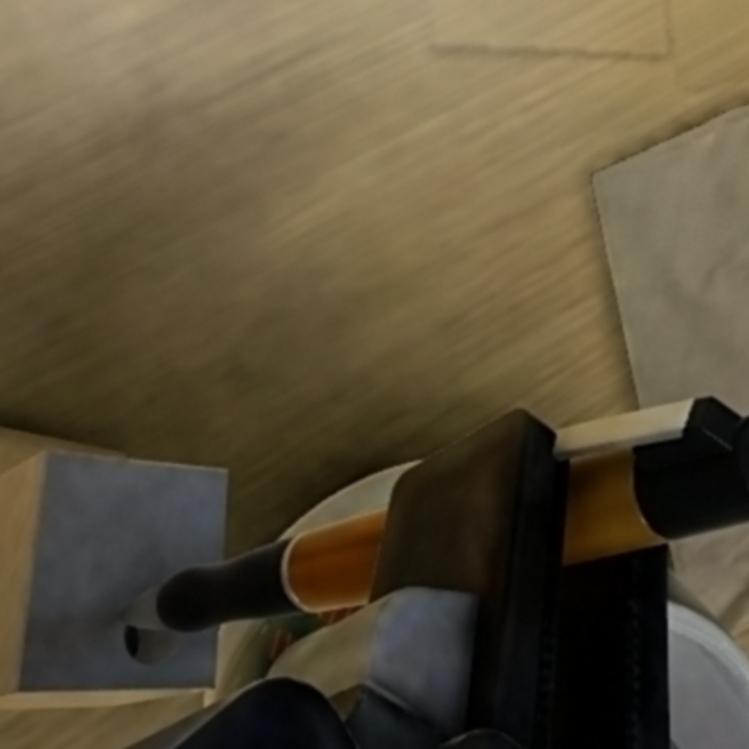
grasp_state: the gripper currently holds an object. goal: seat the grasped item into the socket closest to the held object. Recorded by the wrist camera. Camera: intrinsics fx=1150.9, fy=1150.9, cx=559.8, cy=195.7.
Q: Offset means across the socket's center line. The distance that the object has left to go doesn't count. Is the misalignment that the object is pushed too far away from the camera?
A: No
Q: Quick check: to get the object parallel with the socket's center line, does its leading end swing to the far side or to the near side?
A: far side
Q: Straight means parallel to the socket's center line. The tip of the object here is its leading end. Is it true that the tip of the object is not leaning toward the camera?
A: No
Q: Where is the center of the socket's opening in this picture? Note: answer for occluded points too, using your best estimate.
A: (154, 632)
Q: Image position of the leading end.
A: (125, 615)
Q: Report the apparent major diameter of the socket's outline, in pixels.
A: 66 px
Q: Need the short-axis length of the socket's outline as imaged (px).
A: 57 px
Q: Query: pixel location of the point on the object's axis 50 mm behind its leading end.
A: (304, 573)
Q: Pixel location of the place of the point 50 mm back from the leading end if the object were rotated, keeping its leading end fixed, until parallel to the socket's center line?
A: (278, 572)
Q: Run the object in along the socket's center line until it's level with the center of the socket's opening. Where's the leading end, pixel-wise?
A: (123, 616)
